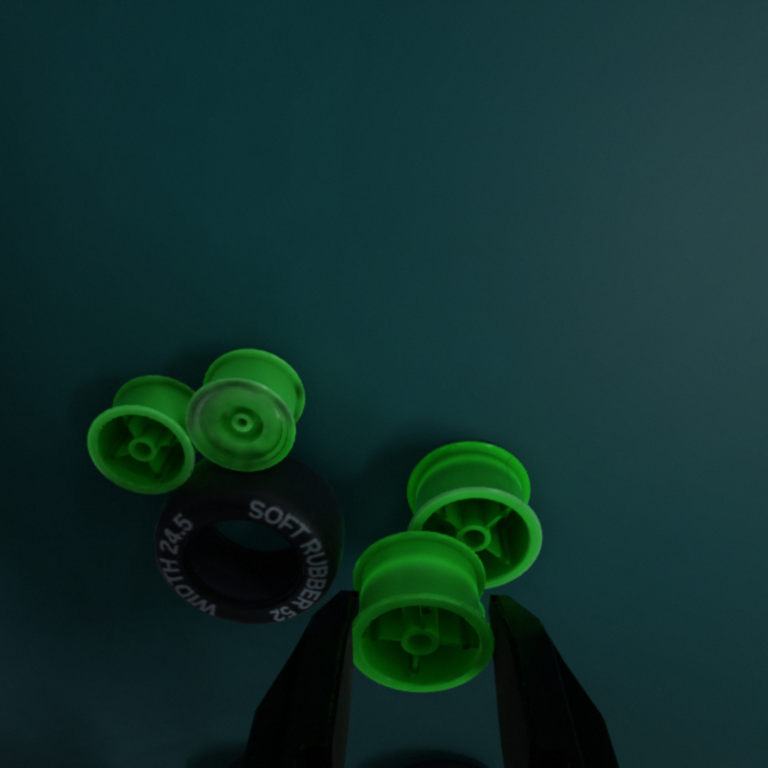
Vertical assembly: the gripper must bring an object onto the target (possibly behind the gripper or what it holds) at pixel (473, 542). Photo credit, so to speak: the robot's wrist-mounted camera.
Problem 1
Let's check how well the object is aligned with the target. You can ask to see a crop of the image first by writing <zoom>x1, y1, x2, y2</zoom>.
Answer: <zoom>270, 310, 670, 710</zoom>
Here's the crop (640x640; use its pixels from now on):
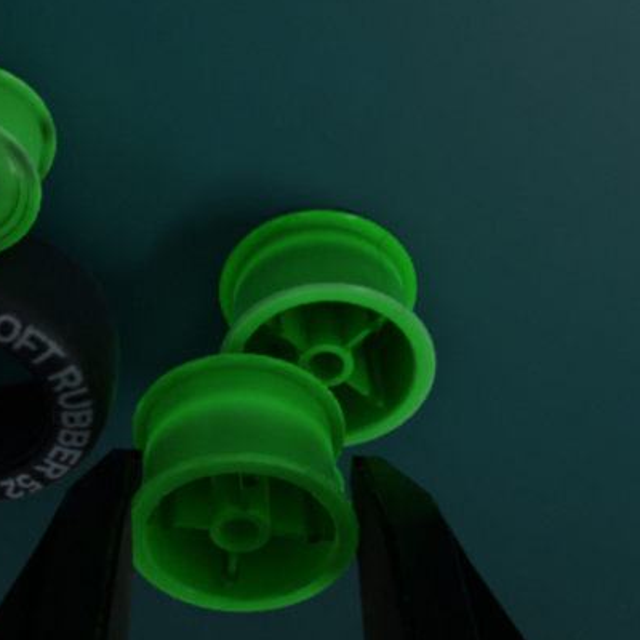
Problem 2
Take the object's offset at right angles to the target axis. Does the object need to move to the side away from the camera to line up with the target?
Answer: No
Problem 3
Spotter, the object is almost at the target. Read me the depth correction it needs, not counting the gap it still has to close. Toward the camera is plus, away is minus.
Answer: +9.5 mm
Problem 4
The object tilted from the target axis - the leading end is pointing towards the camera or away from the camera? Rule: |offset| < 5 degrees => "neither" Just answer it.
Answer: neither
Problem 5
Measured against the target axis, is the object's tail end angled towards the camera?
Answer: no
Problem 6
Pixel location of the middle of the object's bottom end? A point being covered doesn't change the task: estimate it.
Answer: (238, 429)
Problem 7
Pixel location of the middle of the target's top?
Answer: (326, 371)
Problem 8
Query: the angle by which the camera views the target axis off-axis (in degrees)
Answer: 43 degrees
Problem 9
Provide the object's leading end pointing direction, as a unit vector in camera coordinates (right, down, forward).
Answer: [0.03, -0.51, 0.86]
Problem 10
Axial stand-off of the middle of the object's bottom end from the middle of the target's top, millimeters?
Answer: 2.2 mm
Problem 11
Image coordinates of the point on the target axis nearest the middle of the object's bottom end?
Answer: (327, 381)
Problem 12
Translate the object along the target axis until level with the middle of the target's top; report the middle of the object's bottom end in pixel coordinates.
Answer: (238, 420)
